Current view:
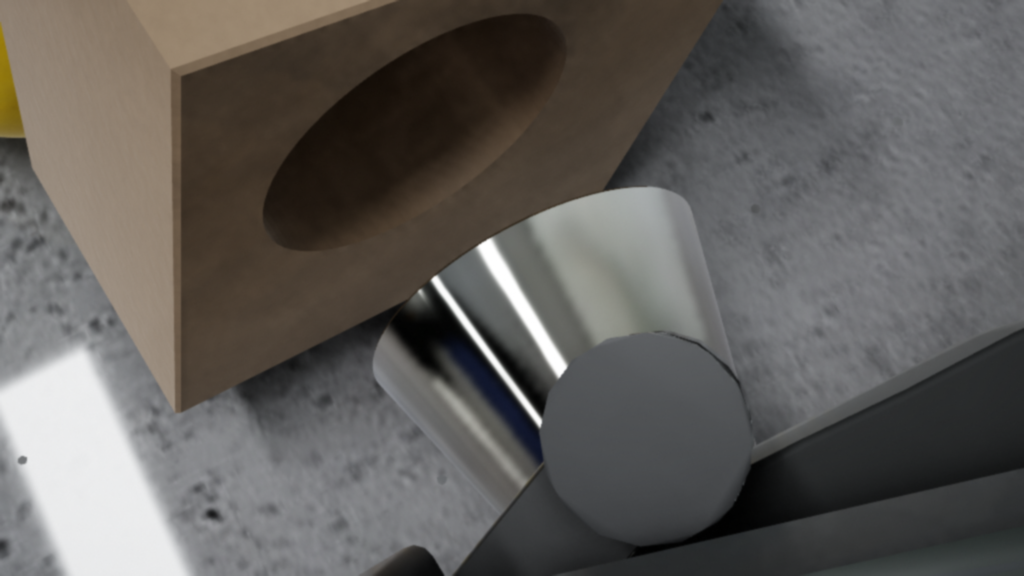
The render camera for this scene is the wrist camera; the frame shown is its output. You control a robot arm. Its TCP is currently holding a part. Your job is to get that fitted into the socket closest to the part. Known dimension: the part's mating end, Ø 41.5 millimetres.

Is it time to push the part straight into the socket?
No. Swing the part's tail end 6° right and 9° away from the camera, pivoting on its leading end. Then push it straight in.
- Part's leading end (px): (536, 299)
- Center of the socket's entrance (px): (420, 141)
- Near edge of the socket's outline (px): (372, 73)
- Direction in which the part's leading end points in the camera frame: [-0.44, -0.80, 0.40]
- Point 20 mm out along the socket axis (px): (511, 271)
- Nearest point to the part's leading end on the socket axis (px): (532, 301)
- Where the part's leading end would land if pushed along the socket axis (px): (424, 140)
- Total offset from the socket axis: 0.5 mm
